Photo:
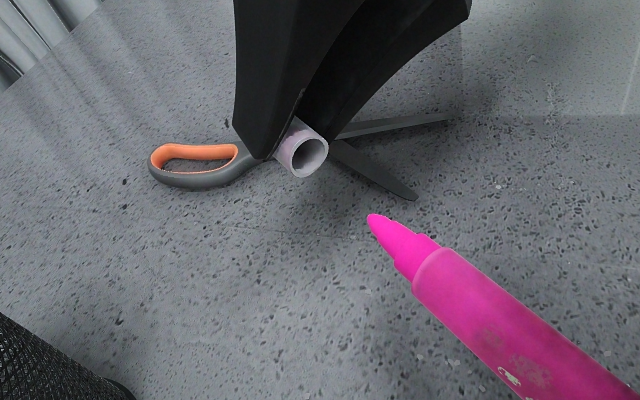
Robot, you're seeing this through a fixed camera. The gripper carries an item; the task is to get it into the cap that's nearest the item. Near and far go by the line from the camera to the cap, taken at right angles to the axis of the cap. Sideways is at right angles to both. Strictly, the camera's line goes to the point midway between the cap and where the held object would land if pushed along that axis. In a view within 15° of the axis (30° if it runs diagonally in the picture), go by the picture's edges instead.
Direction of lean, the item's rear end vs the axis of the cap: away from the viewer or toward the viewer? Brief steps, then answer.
Leading end at (369, 216)
50 mm back along its center line: (518, 344)
If it were straight, that would be at (518, 347)
The difference has a component of 1.7 px toward the viewer
At about 1.05 px/mm, that's 1.7 / 1.05 = 1.6 mm
Its rear end leans asin(1.6 / 50) = 2° that way, so its leading end points away from the viewer
Answer: Toward
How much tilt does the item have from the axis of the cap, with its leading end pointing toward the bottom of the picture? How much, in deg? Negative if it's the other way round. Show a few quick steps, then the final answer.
Leading end at (369, 216)
50 mm back along its center line: (518, 344)
If it were straight, that would be at (518, 347)
The difference has a component of 2.5 px toward the top of the picture
At about 4.75 px/mm, that's 2.5 / 4.75 = 0.5 mm
Its rear end leans asin(0.5 / 50) = 1° that way, so its leading end points toward the bottom of the picture
Answer: +1
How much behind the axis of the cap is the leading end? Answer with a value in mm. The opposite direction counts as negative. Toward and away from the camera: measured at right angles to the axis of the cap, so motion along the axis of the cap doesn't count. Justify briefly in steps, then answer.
Leading end at (369, 216), cap at (308, 156)
Gap along the axis ≈ 30.0 mm
Pushed straight in, it lands at (309, 164)
Its miss has a component of 6.0 px away from the viewer
Scale that way ≈ 2.16 px/mm
Offset = 6.0 / 2.16 = 2.8 mm
Answer: +2.8
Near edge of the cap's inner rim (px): (297, 147)
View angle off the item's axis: 55°
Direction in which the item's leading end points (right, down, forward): [-0.56, -0.51, 0.66]
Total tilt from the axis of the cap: 2°
